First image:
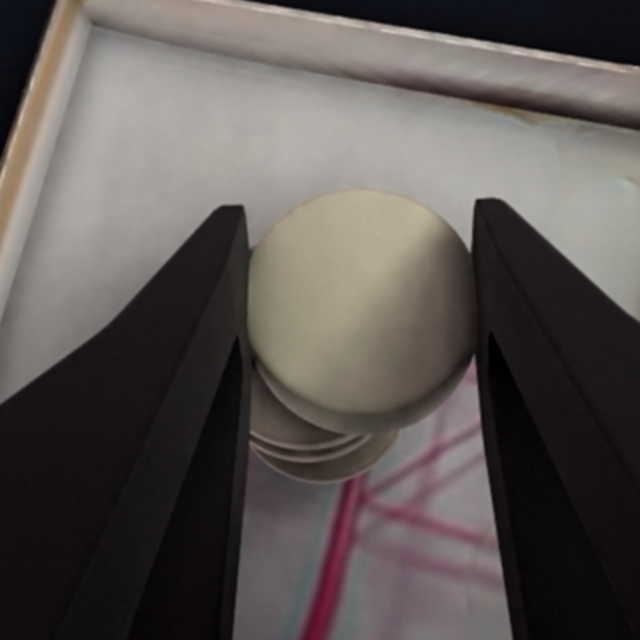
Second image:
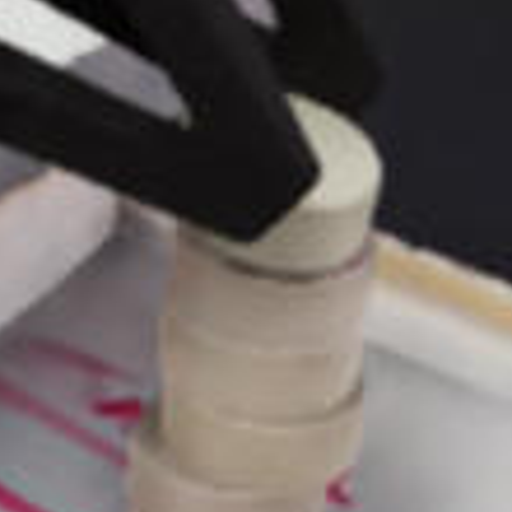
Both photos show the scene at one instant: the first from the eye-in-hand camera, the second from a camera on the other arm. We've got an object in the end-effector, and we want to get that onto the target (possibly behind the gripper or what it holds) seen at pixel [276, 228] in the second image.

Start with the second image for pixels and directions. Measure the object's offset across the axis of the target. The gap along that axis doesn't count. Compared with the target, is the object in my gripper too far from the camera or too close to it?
It's too close to the camera.
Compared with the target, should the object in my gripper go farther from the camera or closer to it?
It should go farther from the camera.
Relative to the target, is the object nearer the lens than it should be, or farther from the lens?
Nearer
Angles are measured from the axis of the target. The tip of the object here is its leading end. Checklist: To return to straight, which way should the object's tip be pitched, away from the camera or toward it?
The tip should be pitched 3° toward the camera.
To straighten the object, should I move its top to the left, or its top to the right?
Top to the left
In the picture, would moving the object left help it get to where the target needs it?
No
